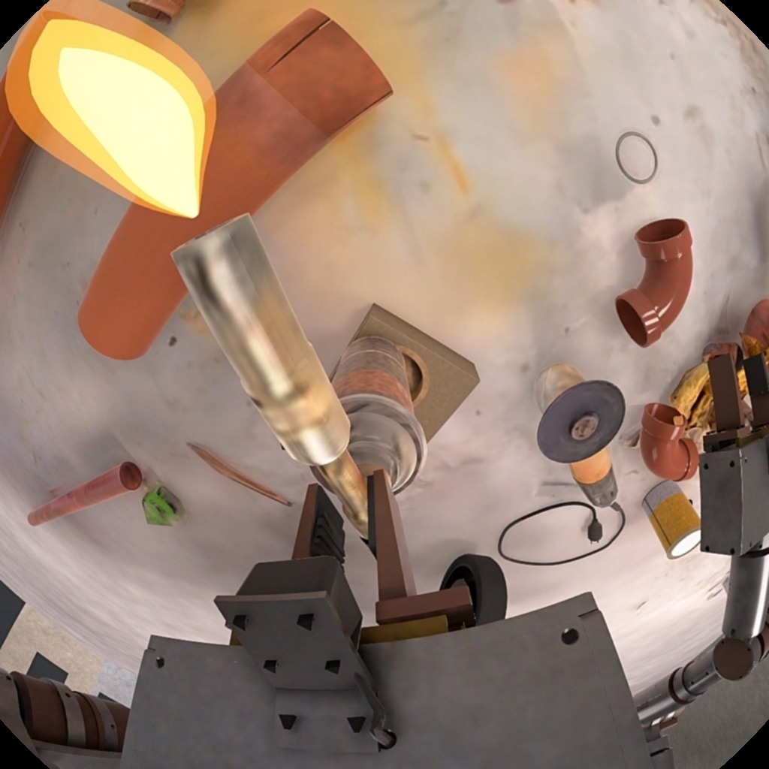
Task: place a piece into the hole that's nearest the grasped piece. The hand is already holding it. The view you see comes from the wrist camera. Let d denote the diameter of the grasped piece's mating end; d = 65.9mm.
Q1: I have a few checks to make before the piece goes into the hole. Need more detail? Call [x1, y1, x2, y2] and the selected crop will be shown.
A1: [220, 250, 550, 580]
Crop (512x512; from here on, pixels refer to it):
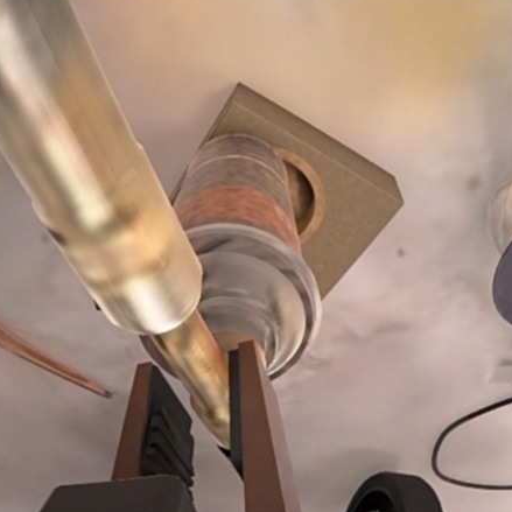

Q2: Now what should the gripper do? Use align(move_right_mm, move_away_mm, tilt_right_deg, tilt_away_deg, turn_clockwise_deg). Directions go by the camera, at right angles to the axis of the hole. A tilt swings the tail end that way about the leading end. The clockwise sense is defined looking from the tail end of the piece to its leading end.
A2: align(18.8, 15.0, -2, 10, 0)

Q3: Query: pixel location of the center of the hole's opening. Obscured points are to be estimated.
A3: [262, 203]

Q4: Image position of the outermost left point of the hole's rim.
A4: [210, 195]

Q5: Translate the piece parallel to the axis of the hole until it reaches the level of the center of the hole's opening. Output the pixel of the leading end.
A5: [237, 179]
